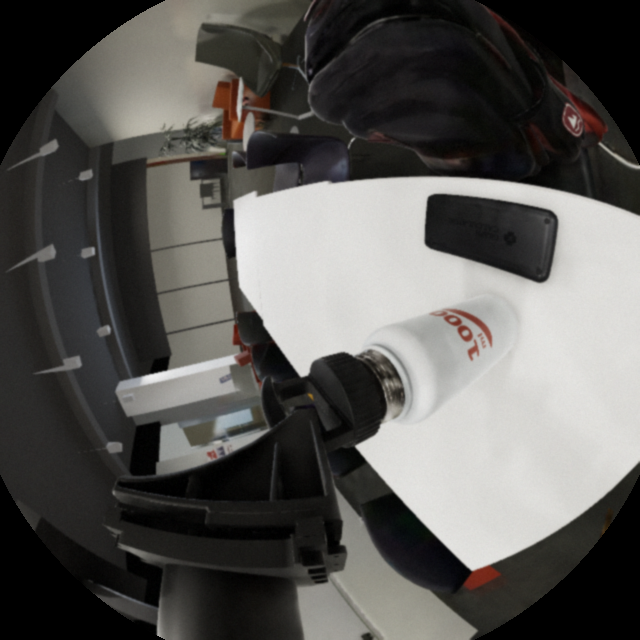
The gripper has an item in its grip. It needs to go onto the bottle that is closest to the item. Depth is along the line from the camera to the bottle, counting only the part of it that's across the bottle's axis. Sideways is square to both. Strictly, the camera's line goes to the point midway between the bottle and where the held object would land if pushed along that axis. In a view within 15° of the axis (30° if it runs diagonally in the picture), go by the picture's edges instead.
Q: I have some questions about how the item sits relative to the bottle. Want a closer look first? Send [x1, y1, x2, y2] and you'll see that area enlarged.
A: [220, 300, 450, 530]
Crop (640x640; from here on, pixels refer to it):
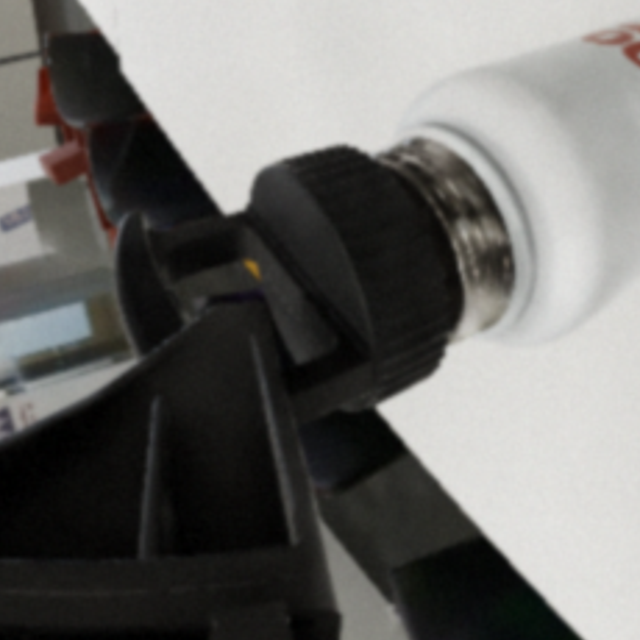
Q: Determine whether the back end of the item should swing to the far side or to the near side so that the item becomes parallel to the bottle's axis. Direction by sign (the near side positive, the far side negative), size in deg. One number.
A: 2
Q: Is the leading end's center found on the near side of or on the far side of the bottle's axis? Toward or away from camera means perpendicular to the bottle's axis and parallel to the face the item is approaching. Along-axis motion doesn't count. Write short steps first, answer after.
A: Leading end at (372, 265), bottle at (396, 256)
Gap along the axis ≈ 10.7 mm
Pushed straight on, it lands at (404, 251)
Its miss has a component of 8.5 px to the near side
Scale that way ≈ 1.8 px/mm
Offset = 8.5 / 1.8 = 4.7 mm
=> Near side
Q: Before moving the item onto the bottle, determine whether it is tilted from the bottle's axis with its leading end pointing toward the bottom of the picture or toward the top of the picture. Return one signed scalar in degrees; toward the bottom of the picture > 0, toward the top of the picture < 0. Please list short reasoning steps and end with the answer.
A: Leading end at (372, 265)
50 mm back along its center line: (197, 328)
If it were straight, that would be at (201, 333)
The difference has a component of 5.7 px toward the top of the picture
At about 4.05 px/mm, that's 5.7 / 4.05 = 1.4 mm
Its back end leans asin(1.4 / 50) = 2° that way, so its leading end points toward the bottom of the picture
=> 2
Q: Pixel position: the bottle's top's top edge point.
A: (356, 163)
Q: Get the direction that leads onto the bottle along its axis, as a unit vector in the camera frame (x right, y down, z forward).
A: [0.88, -0.21, 0.43]
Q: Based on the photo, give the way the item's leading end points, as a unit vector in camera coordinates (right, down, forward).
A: [0.90, -0.20, 0.39]
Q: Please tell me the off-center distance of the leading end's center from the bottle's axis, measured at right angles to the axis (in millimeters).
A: 4.7 mm
